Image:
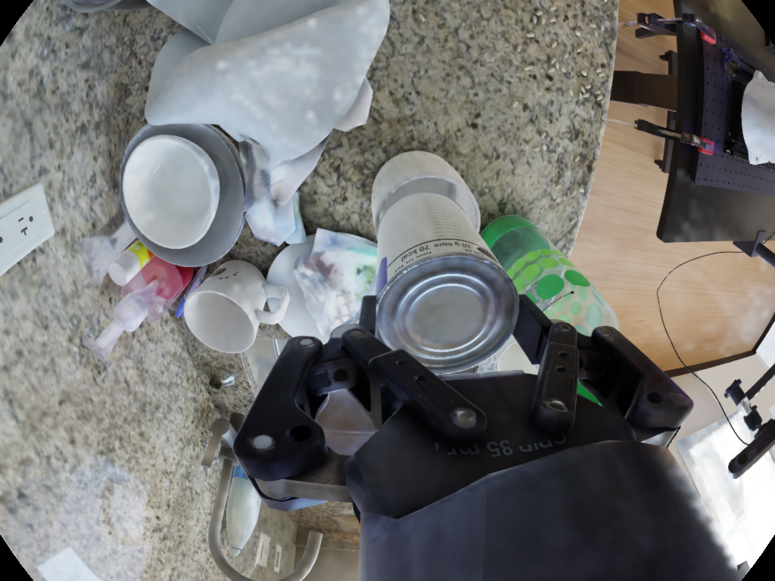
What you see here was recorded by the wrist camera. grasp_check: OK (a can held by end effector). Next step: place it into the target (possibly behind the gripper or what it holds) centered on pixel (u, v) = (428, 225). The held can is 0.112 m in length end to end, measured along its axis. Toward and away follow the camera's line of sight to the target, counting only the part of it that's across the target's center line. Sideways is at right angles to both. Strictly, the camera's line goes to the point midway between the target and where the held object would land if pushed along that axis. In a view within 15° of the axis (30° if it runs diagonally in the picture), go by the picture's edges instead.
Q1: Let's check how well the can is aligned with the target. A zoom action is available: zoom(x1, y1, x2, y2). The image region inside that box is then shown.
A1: zoom(270, 130, 520, 380)
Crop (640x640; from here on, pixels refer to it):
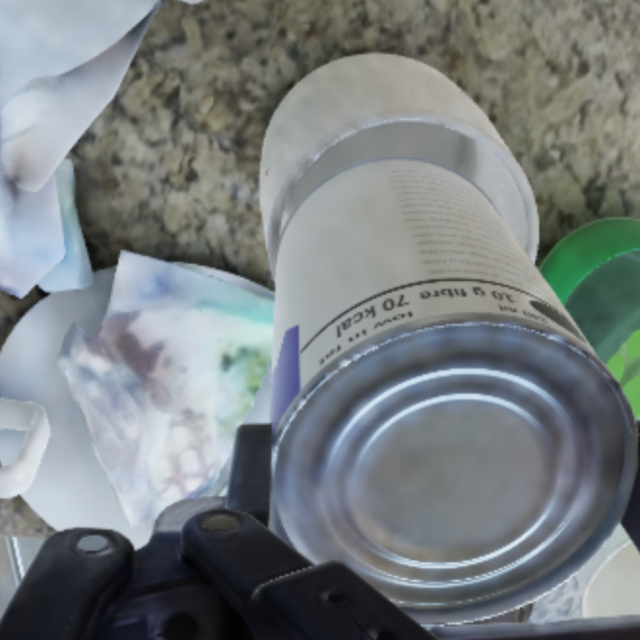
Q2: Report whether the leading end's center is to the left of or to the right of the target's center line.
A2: Left
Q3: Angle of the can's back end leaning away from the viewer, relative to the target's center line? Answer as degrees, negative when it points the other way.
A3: -2
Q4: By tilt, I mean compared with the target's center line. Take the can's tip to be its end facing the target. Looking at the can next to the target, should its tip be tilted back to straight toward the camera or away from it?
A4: Its tip should be tilted back toward the camera.
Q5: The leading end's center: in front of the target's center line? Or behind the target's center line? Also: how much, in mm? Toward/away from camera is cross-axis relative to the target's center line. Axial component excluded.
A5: 3.5 mm behind
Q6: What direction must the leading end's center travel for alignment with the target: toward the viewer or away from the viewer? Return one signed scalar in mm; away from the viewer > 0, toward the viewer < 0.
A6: -3.5
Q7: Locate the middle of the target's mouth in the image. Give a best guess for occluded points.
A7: (406, 245)
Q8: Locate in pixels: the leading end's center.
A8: (394, 271)
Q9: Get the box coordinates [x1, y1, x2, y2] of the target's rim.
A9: [277, 123, 530, 355]
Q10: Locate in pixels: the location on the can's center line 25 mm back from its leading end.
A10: (404, 304)
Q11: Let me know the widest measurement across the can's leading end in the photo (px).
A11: 237
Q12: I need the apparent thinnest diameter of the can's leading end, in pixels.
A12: 218
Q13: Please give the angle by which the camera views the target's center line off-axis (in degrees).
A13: 24
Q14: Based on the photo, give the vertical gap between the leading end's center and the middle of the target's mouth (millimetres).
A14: 8.3
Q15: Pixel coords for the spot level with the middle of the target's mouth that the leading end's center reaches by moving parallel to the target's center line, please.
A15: (391, 260)
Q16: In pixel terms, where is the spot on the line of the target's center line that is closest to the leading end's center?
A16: (410, 255)
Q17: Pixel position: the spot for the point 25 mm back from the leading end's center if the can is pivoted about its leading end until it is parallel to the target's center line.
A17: (405, 307)
